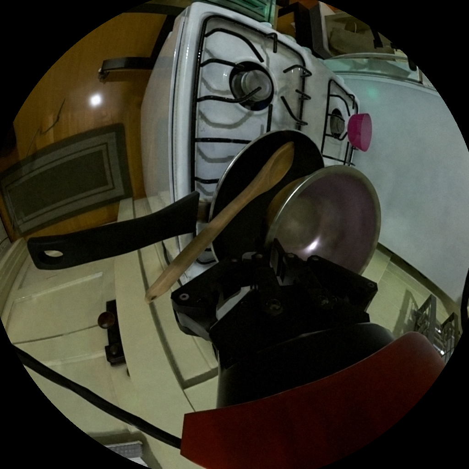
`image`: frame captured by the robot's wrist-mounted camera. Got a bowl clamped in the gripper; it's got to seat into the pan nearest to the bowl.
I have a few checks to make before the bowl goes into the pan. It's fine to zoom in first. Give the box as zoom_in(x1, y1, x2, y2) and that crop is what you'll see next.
zoom_in(190, 90, 440, 340)
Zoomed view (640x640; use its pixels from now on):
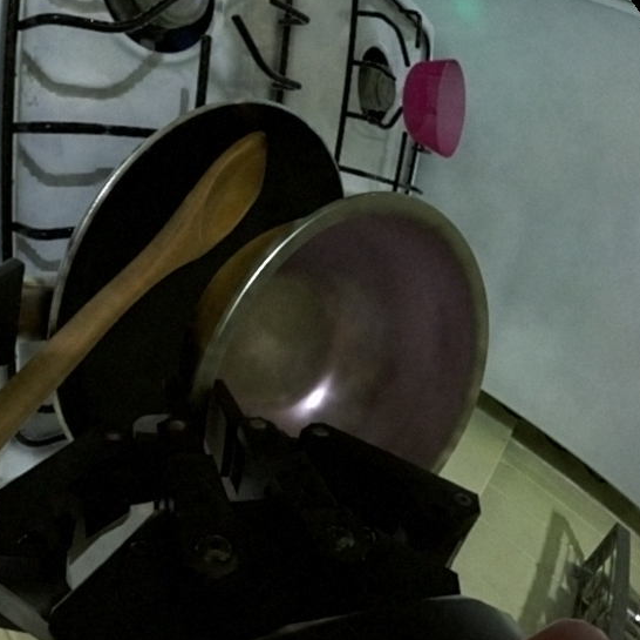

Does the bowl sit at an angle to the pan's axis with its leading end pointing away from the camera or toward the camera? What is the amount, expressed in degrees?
away, 25°

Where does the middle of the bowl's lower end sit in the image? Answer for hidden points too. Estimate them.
[276, 342]

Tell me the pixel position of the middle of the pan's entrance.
[239, 312]

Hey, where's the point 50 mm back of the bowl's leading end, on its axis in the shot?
[324, 372]

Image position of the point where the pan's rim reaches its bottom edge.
[144, 476]

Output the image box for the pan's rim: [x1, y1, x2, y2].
[53, 105, 345, 475]

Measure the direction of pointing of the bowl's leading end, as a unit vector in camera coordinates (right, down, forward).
[-0.18, -0.35, 0.92]

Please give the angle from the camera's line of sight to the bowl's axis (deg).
36°

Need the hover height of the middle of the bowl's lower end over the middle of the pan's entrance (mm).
34.6 mm

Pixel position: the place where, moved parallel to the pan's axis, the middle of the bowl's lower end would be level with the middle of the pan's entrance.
[235, 319]

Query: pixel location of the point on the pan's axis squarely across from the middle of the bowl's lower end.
[280, 336]
